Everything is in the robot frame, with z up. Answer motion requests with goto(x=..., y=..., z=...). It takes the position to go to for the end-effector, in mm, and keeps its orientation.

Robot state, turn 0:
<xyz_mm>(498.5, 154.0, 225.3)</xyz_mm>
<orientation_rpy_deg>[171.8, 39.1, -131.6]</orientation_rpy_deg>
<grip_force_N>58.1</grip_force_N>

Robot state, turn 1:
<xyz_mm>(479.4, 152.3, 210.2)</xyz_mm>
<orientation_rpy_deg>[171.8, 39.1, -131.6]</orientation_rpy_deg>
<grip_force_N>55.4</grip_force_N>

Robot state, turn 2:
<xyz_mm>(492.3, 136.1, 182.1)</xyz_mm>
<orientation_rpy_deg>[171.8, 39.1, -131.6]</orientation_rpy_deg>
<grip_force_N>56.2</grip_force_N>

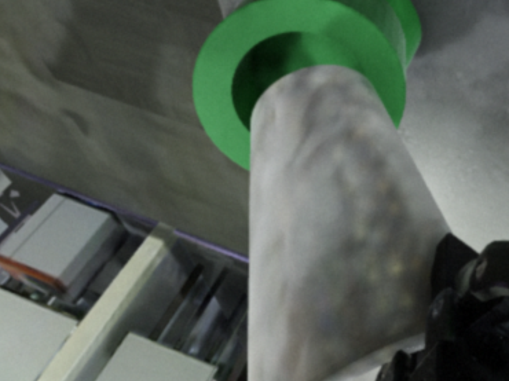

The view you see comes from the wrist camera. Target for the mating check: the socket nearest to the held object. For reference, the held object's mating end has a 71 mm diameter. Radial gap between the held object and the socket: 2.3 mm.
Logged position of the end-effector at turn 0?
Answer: (498.5, 154.0, 225.3)
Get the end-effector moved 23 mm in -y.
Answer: goto(x=492.3, y=113.1, z=182.1)
